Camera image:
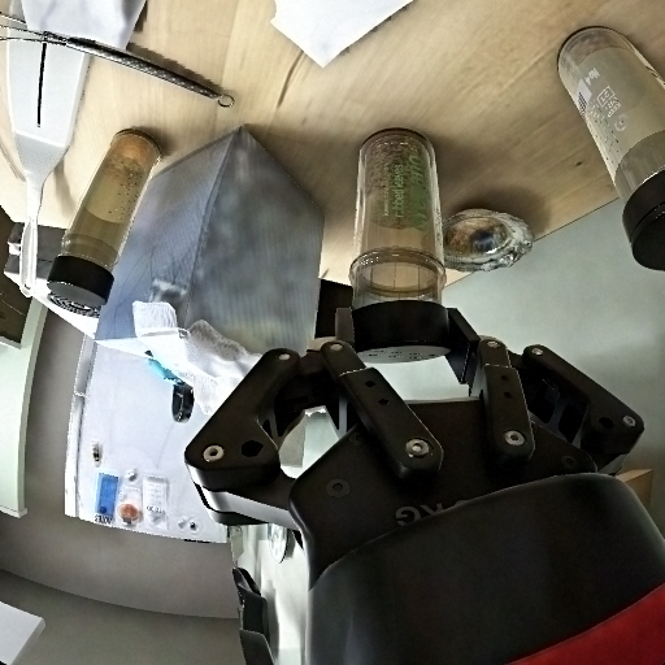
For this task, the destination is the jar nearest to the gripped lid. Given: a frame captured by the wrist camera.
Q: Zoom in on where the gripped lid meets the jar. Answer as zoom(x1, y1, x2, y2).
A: zoom(290, 270, 450, 430)
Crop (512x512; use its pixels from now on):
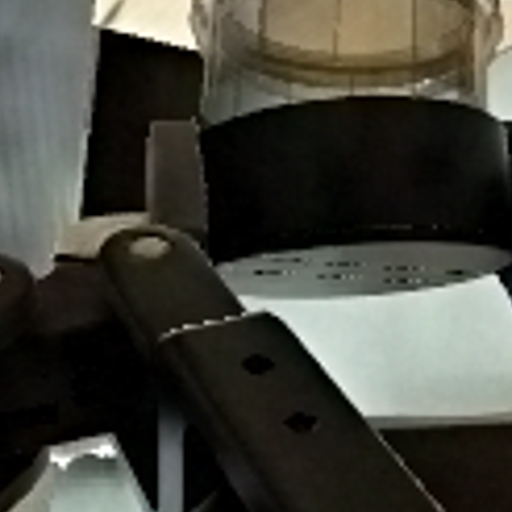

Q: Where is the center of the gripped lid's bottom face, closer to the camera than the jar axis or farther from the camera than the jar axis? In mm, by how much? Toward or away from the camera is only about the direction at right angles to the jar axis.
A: 4.0 mm farther

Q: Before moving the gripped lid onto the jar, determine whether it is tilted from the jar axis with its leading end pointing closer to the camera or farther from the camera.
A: Closer

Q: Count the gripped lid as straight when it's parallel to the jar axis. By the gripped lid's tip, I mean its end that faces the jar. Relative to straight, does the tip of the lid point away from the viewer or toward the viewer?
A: toward

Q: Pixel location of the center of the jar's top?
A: (343, 117)

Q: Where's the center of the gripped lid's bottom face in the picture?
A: (344, 147)

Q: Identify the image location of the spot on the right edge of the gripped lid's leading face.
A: (503, 137)

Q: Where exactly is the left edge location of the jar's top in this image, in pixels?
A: (200, 112)

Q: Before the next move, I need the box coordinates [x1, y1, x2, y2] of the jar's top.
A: [201, 61, 487, 162]

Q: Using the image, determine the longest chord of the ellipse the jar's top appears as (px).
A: 286

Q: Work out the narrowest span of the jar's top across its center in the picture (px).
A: 100

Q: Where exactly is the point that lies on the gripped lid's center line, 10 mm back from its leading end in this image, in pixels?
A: (349, 211)

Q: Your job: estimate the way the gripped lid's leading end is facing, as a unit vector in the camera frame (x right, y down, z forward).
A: [-0.02, -0.97, 0.24]

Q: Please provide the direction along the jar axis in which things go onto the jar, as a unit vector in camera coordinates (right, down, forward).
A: [0.09, -0.96, 0.26]

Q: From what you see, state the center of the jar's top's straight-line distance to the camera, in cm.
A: 16.4 cm

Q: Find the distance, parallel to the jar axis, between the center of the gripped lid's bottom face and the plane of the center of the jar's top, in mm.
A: 3.4 mm

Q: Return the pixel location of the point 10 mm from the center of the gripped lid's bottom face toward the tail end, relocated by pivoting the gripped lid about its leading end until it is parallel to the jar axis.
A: (341, 210)

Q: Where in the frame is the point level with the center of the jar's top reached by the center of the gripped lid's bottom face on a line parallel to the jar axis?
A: (345, 126)

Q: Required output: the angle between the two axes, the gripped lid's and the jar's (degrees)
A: 6.9
